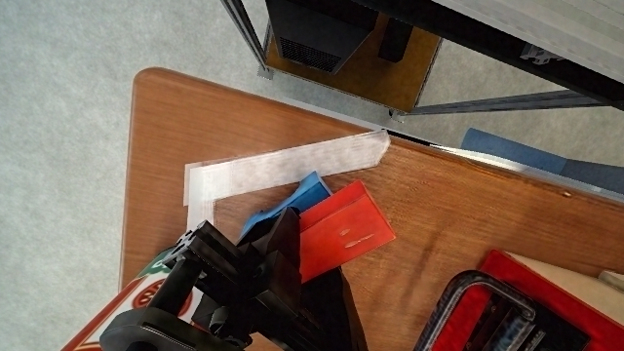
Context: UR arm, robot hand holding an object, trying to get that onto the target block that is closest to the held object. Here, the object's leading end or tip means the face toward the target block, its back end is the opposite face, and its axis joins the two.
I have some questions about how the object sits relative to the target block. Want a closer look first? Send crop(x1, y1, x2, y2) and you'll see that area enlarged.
crop(220, 70, 480, 330)
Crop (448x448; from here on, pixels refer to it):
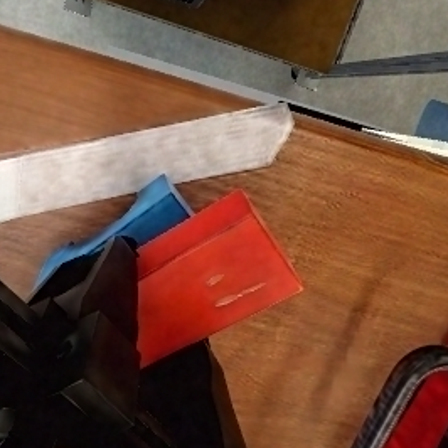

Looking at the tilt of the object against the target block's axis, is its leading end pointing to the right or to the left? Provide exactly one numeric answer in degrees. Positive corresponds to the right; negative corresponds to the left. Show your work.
Leading end at x=139, y=292
10 mm back along its center line: x=138, y=317
If it were straight, that would be at x=141, y=312
The difference has a component of 2.8 px to the left
At about 3.49 px/mm, that's 2.8 / 3.49 = 0.8 mm
Its back end leans asin(0.8 / 10) = 5° that way, so its leading end points to the right
Final answer: 5

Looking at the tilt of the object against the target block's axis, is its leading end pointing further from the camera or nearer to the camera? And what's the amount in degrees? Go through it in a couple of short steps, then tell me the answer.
If it were straight, the object would be seen about 32° from end-on
It's seen about 43° from end-on
Its back end leans 43 - 32 = 11° further from the camera, so its leading end points nearer to the camera
Final answer: 11° nearer

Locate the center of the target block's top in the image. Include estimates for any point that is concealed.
x=125, y=275

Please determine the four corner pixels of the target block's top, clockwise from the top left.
x=27, y=295, x=171, y=190, x=221, y=256, x=84, y=352

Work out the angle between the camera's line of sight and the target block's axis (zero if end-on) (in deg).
29

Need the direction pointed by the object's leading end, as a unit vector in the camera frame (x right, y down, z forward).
[0.00, -0.42, 0.91]

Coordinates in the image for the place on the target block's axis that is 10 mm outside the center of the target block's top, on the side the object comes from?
x=125, y=292

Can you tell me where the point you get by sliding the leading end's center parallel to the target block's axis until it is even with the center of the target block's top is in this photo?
x=138, y=276

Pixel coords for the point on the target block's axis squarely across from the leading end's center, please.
x=125, y=291
